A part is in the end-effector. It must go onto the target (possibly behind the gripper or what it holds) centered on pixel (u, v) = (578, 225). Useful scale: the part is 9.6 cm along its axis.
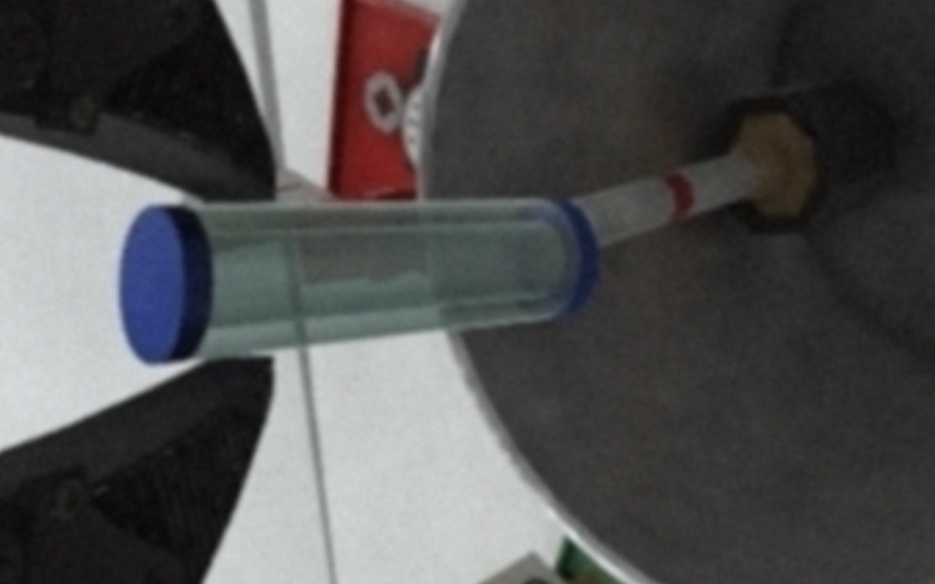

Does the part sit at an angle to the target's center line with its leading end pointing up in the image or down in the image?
Down
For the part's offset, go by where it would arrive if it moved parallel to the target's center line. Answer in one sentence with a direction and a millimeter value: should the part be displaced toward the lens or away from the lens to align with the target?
It should be displaced 3 mm toward the lens.
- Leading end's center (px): (558,257)
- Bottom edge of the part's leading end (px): (568,316)
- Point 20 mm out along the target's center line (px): (517,244)
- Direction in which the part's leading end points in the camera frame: [0.68, 0.06, 0.73]
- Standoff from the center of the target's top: 7 mm
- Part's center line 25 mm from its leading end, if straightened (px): (479,284)
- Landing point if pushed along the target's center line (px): (578,251)
